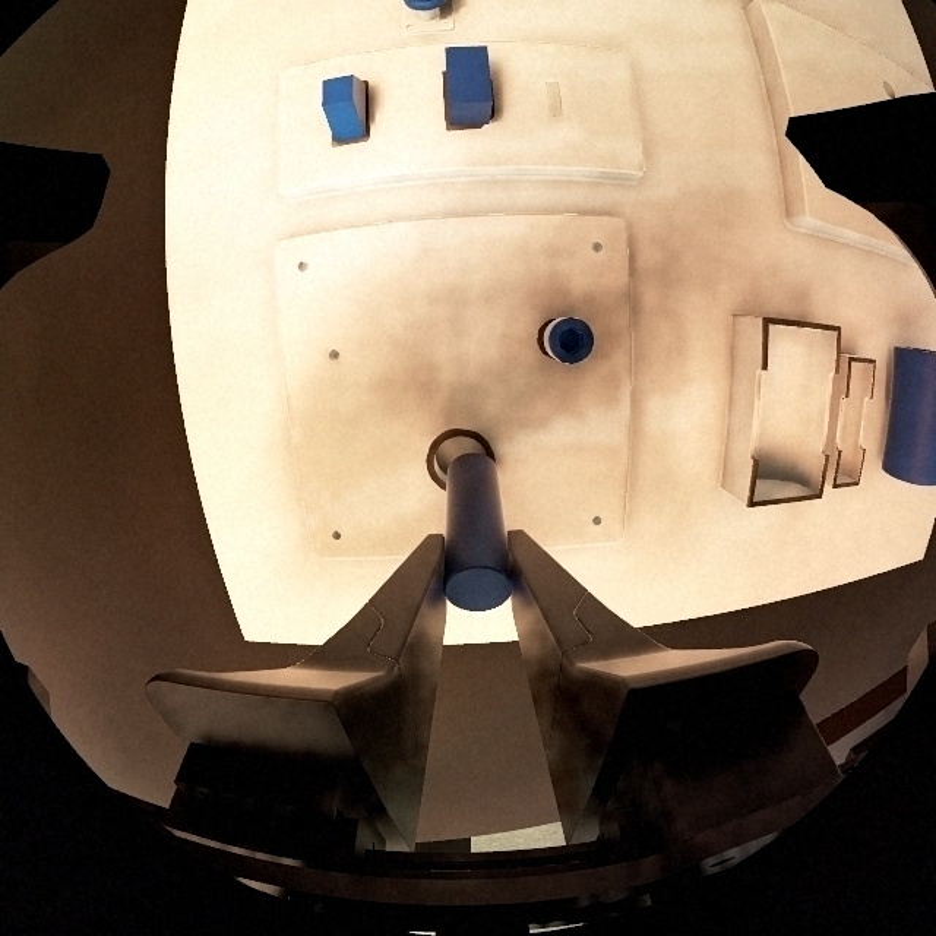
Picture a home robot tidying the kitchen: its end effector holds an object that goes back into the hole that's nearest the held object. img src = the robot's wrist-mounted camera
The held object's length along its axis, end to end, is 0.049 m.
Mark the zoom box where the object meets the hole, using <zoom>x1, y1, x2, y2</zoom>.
<zoom>330, 340, 600, 610</zoom>
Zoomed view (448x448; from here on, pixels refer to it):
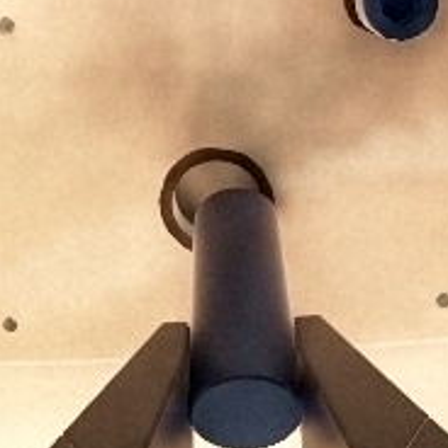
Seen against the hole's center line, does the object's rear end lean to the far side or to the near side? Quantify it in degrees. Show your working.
If it were straight, the object would be seen about 19° from end-on
It's seen about 33° from end-on
Its rear end leans 33 - 19 = 14° to the far side, so its leading end points to the near side
So: far side, 14 degrees
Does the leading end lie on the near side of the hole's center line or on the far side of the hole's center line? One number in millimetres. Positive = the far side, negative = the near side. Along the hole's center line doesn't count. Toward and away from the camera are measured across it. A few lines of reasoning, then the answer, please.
Leading end at (236, 222), hole at (216, 204)
Gap along the axis ≈ 2.5 mm
Pushed straight in, it lands at (236, 218)
Its miss has a component of 14.7 px to the far side
Scale that way ≈ 4.94 px/mm
Offset = 14.7 / 4.94 = 3.0 mm
So: 3.0
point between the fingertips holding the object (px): (235, 348)
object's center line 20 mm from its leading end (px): (239, 288)
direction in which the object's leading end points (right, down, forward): [-0.02, -0.54, 0.84]
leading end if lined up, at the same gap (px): (216, 208)
